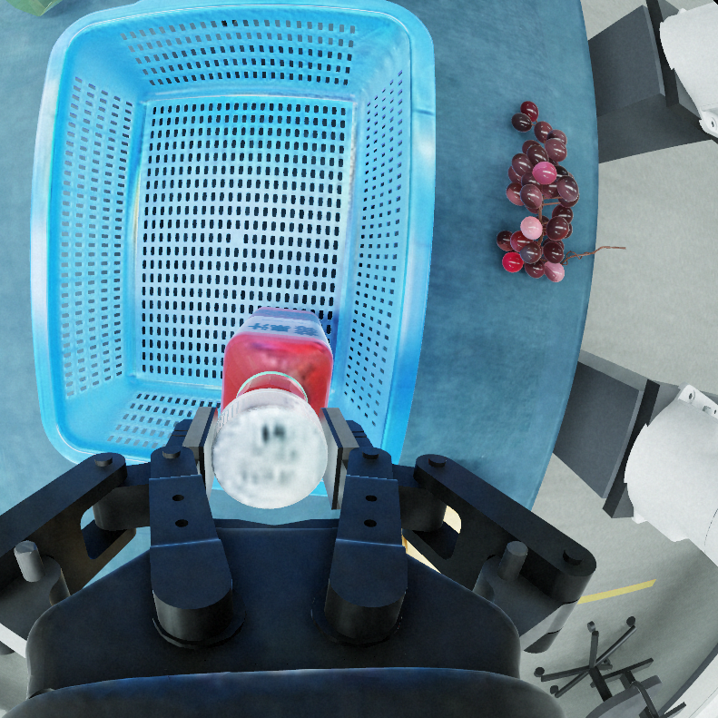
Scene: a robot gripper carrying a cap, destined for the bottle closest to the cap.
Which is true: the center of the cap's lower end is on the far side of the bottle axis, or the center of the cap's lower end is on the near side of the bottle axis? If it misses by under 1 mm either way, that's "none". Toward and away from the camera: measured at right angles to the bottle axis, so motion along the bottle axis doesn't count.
Near side

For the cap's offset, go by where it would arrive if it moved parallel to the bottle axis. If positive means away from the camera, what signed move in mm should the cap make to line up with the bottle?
+5 mm

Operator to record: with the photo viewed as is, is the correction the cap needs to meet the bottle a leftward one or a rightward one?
Leftward

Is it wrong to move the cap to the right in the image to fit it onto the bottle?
Yes

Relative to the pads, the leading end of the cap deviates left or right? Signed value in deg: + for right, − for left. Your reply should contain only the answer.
-1
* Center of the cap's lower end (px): (268, 440)
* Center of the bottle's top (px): (268, 421)
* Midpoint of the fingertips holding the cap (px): (268, 437)
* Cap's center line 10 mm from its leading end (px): (269, 452)
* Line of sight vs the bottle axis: 23°
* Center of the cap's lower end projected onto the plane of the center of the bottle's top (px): (273, 412)
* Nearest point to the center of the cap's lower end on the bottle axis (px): (262, 450)
